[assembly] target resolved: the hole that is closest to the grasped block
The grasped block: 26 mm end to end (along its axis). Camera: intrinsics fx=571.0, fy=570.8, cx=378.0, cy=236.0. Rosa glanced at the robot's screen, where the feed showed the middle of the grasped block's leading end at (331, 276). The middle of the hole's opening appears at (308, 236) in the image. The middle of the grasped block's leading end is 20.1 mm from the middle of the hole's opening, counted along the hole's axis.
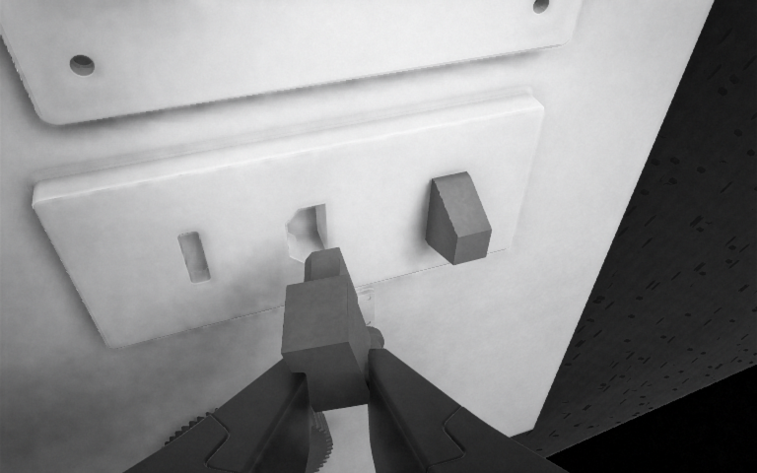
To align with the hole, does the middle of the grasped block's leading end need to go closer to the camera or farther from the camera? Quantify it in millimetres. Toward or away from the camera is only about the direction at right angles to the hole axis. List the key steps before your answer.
Leading end at (331, 276), hole at (308, 236)
Gap along the axis ≈ 20.1 mm
Pushed straight in, it lands at (307, 217)
Its miss has a component of 17.8 px closer to the camera
Scale that way ≈ 2.93 px/mm
Offset = 17.8 / 2.93 = 6.1 mm
=> farther, 6.1 mm
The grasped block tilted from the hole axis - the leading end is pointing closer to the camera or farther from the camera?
farther
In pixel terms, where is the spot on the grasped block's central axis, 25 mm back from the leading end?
(330, 375)
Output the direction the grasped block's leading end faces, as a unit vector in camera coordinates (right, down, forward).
[-0.06, -0.69, 0.72]
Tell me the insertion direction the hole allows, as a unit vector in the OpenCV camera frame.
[-0.33, -0.66, 0.67]
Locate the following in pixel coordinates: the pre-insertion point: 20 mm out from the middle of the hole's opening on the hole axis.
(331, 294)
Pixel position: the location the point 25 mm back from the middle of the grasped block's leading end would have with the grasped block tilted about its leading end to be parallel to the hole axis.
(367, 369)
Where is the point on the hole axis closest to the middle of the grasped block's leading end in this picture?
(331, 295)
